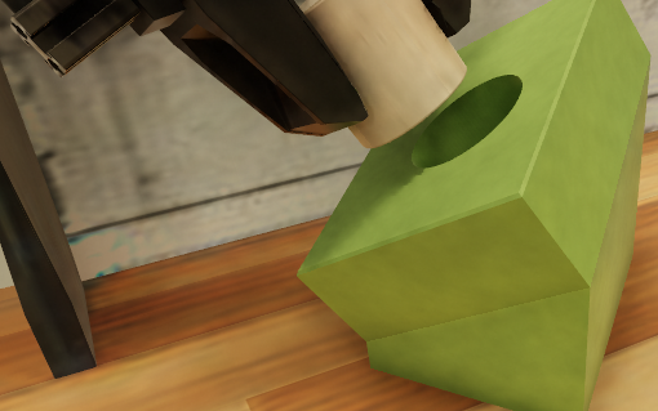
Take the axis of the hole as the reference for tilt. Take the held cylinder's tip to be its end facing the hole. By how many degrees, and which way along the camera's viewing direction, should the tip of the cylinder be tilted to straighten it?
4° away from the camera

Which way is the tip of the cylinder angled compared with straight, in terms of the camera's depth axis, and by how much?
Toward the camera, 4°

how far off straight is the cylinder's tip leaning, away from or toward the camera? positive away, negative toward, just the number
-4°

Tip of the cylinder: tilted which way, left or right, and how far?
2° to the left

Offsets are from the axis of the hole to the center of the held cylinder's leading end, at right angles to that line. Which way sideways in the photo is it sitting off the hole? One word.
left

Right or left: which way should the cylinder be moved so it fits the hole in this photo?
right

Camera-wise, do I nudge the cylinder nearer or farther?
nearer
